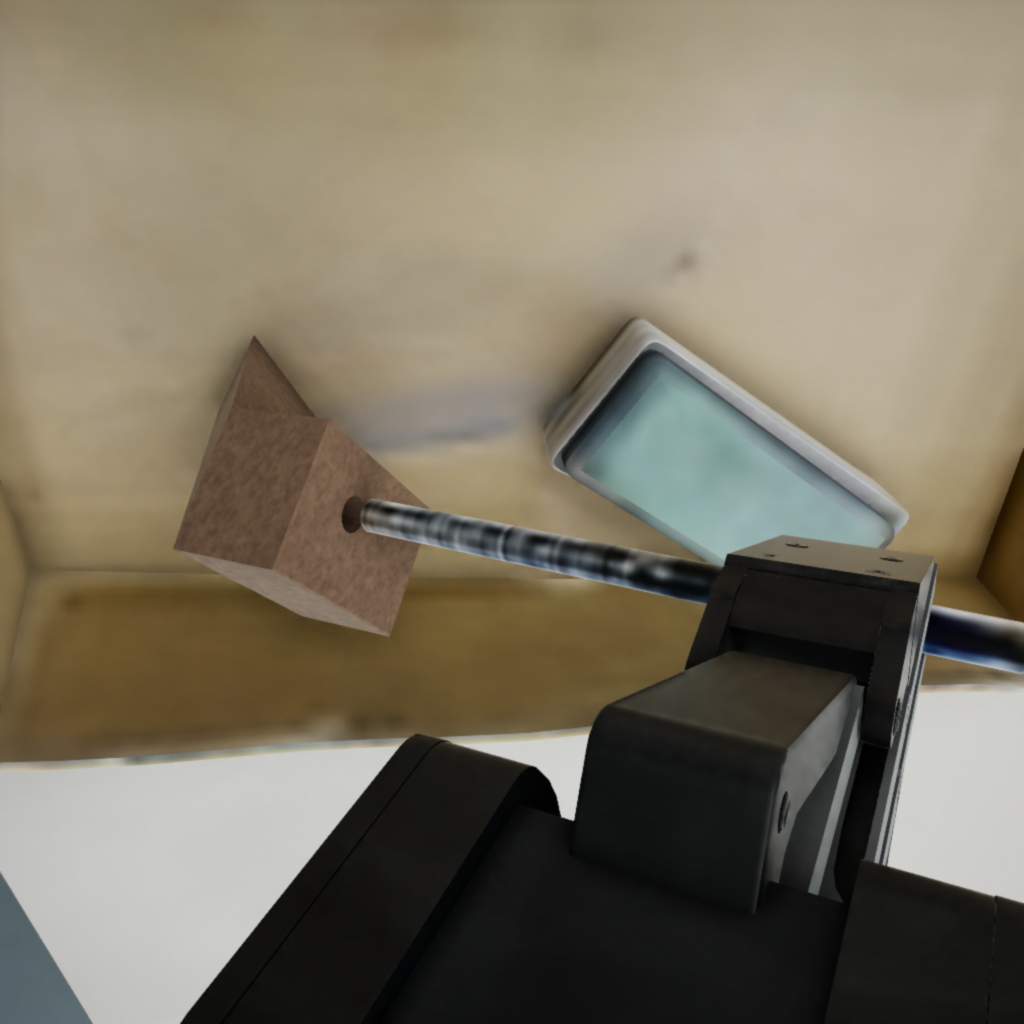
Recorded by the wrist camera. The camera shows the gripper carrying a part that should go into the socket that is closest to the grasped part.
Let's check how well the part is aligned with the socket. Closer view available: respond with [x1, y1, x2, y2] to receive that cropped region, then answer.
[280, 430, 480, 630]
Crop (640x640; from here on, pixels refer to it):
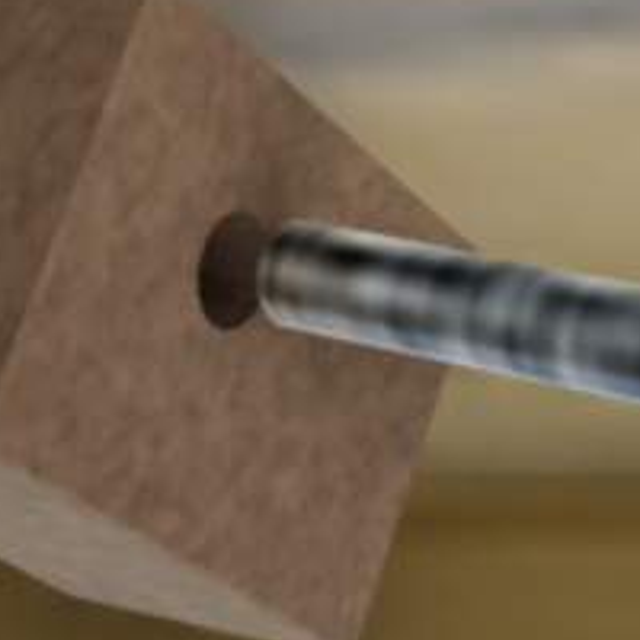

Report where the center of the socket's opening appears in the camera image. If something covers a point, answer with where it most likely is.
(234, 270)

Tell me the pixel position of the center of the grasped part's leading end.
(282, 270)

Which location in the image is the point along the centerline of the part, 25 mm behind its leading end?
(569, 329)

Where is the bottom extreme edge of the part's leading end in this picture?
(272, 324)

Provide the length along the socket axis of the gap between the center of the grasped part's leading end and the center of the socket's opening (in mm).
3 mm

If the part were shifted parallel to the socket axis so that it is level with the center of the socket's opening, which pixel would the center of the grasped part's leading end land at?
(247, 264)

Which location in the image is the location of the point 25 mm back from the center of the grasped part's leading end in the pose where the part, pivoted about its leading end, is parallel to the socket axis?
(583, 321)

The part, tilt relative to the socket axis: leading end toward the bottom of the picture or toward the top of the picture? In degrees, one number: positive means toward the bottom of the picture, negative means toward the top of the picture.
-1.5

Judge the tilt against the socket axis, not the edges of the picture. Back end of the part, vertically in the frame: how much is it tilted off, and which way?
1.5°, down

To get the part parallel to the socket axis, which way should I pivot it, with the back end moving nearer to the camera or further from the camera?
further

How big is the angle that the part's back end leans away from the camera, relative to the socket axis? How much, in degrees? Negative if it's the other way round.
-3.9

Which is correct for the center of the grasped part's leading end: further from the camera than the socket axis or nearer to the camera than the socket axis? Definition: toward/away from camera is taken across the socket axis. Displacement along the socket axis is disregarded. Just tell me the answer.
further

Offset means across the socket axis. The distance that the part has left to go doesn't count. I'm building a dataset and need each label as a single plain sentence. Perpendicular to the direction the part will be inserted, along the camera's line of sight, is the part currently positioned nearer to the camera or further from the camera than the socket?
It is positioned further from the camera.

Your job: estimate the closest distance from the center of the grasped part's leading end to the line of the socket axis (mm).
2 mm
